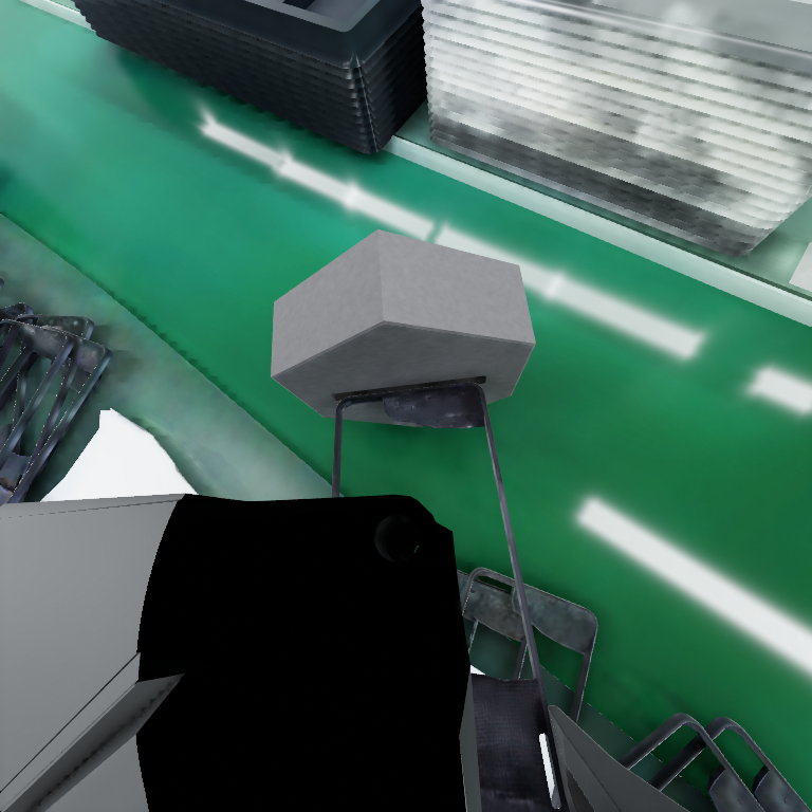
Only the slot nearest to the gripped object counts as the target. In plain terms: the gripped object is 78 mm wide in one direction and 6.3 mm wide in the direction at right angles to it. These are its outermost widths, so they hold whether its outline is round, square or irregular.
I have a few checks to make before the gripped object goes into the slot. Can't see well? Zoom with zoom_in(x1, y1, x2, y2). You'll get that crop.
zoom_in(260, 280, 580, 600)
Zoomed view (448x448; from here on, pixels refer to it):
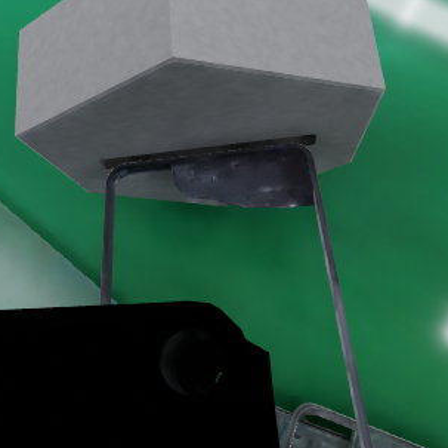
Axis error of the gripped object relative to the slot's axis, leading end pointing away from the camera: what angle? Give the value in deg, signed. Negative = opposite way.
13
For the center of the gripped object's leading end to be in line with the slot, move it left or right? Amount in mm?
left, 0.2 mm
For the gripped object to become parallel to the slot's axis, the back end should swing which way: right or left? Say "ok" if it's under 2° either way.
ok
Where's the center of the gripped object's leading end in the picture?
x=207, y=156
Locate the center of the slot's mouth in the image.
x=206, y=152
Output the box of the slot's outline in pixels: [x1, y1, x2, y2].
[97, 133, 317, 169]
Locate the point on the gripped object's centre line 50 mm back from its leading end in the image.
x=216, y=282
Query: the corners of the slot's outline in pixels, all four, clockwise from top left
x=97, y=160, x=317, y=133, x=314, y=144, x=106, y=169
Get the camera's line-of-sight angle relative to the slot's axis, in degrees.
69°
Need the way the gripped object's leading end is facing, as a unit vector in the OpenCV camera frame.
[-0.06, -0.85, 0.52]
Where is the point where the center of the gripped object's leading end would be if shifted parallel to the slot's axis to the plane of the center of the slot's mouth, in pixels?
x=207, y=152
